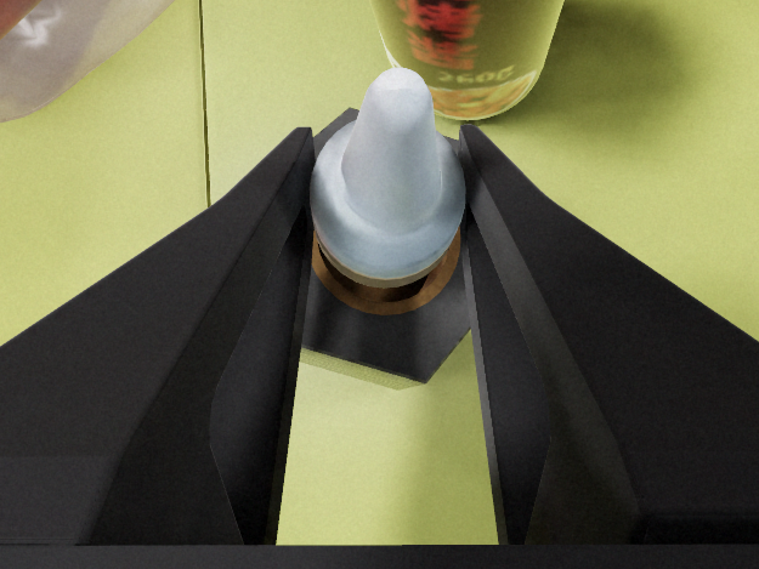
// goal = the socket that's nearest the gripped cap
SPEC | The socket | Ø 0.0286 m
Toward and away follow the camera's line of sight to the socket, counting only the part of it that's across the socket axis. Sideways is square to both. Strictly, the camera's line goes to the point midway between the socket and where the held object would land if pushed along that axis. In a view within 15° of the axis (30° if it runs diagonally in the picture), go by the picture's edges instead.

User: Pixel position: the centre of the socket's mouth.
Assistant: (384, 230)
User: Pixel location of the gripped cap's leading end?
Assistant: (384, 214)
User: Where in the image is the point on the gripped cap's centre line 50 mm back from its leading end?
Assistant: (398, 119)
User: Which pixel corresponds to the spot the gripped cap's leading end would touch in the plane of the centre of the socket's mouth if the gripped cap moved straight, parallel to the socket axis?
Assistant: (376, 228)
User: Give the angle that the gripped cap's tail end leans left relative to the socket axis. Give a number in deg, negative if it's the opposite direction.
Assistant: 5
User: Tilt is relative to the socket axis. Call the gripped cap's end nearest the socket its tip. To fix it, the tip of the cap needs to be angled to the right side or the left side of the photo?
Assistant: It needs to be angled to the left side.
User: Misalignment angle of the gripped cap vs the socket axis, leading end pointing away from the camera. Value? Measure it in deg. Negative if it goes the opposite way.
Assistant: 6
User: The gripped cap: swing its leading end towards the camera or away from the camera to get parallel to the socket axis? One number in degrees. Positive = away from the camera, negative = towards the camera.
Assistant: -6
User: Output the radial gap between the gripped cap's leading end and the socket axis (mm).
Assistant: 1.8 mm
